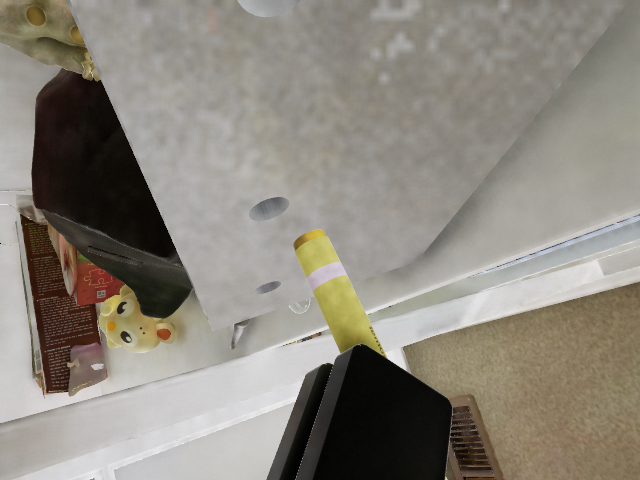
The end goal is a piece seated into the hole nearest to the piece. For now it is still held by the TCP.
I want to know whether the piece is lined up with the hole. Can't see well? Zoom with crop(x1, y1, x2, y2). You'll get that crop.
crop(150, 60, 440, 350)
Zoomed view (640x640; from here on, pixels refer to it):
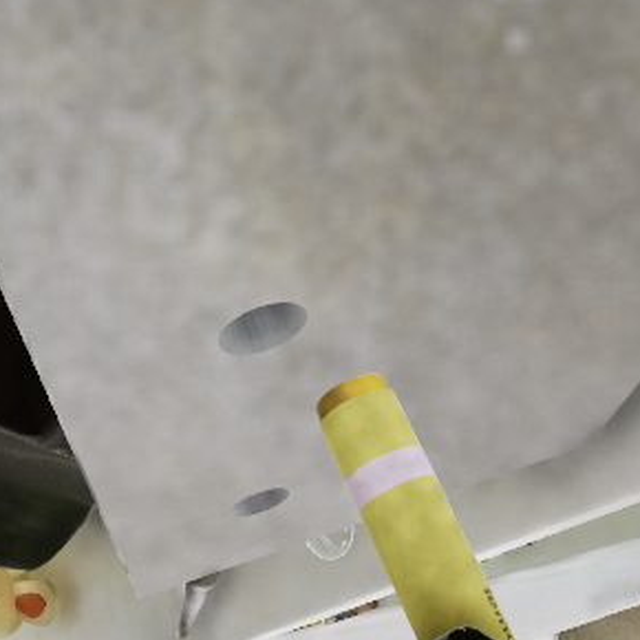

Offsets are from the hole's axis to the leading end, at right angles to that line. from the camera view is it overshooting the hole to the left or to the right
to the right

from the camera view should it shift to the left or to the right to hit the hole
to the left

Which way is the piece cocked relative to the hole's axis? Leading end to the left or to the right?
Left

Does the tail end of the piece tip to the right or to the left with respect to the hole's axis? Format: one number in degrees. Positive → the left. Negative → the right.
-3
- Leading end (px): [348, 392]
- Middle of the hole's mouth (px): [263, 329]
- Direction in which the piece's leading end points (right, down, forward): [-0.41, -0.85, 0.32]
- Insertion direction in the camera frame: [-0.36, -0.86, 0.35]
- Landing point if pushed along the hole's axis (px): [314, 309]
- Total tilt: 3°
